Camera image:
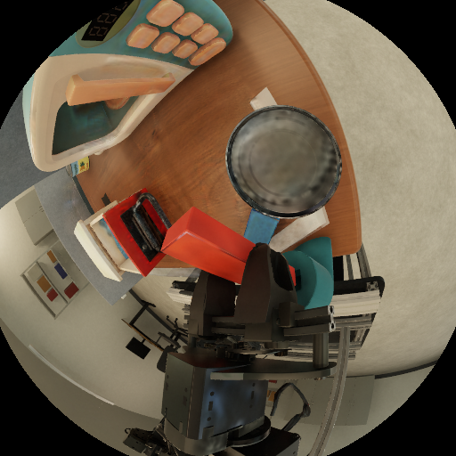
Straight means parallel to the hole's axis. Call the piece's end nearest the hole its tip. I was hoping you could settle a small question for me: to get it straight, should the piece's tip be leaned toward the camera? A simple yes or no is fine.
Yes
